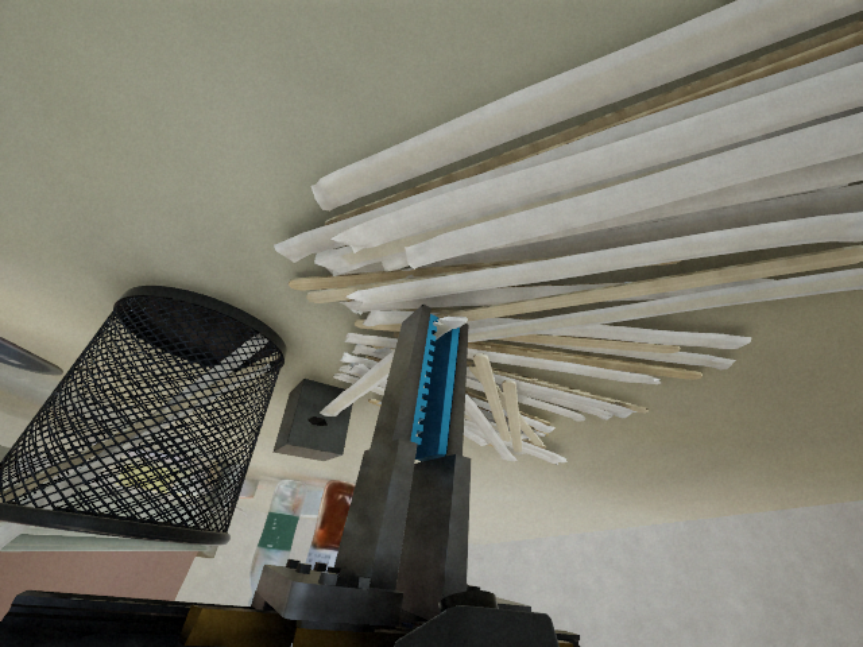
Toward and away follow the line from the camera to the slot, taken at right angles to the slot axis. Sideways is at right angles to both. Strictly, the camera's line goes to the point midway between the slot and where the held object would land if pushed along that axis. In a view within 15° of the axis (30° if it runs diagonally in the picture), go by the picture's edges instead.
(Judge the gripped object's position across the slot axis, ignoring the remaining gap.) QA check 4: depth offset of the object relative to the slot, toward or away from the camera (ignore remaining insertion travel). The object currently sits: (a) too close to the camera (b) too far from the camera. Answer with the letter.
b
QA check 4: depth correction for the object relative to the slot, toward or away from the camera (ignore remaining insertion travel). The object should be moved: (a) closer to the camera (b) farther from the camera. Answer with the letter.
a
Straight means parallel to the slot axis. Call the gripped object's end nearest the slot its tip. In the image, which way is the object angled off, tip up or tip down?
Tip down
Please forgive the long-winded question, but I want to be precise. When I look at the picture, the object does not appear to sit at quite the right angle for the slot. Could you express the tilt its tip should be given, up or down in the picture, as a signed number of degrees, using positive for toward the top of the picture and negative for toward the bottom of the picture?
+2°
